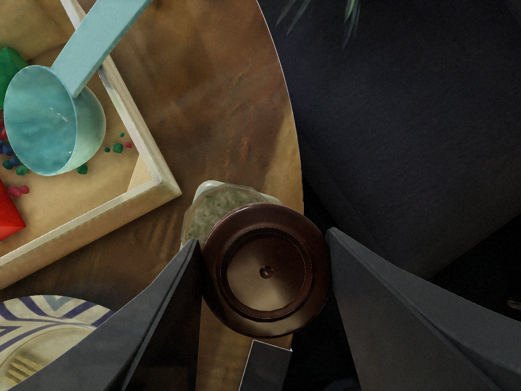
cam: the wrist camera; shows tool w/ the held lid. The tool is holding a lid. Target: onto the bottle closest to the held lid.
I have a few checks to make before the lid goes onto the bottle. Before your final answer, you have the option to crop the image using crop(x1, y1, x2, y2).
crop(100, 91, 400, 391)
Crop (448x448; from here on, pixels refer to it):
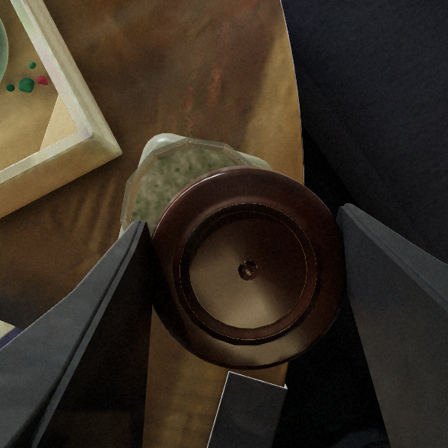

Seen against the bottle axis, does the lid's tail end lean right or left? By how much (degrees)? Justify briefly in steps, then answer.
Leading end at (244,259)
10 mm back along its center line: (247,268)
If it were straight, that would be at (247,263)
The difference has a component of 0.3 px left
At about 4.53 px/mm, that's 0.3 / 4.53 = 0.1 mm
Its tail end leans asin(0.1 / 10) = 1° that way, so its leading end points right
Answer: left, 1 degree

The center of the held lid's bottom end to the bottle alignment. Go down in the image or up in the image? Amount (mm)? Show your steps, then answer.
Leading end at (244,259), bottle at (195,211)
Gap along the axis ≈ 11.5 mm
Pushed straight on, it lands at (241,255)
Its miss has a component of 43.8 px down in the image
Scale that way ≈ 3.9 px/mm
Offset = 43.8 / 3.9 = 11.2 mm
Answer: up, 11.2 mm

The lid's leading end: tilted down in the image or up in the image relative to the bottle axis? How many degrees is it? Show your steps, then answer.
Leading end at (244,259)
10 mm back along its center line: (247,268)
If it were straight, that would be at (247,263)
The difference has a component of 5.5 px down in the image
At about 4.61 px/mm, that's 5.5 / 4.61 = 1.2 mm
Its tail end leans asin(1.2 / 10) = 7° that way, so its leading end points up in the image
Answer: up, 7 degrees

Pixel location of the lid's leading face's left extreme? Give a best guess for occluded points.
(149,259)

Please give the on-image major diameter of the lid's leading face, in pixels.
187 px

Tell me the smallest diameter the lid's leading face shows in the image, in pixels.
186 px

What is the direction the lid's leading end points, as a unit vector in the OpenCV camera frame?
[-0.05, -0.02, 1.00]

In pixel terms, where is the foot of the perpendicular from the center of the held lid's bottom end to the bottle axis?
(194,211)

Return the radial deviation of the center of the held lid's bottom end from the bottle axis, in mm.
16.4 mm
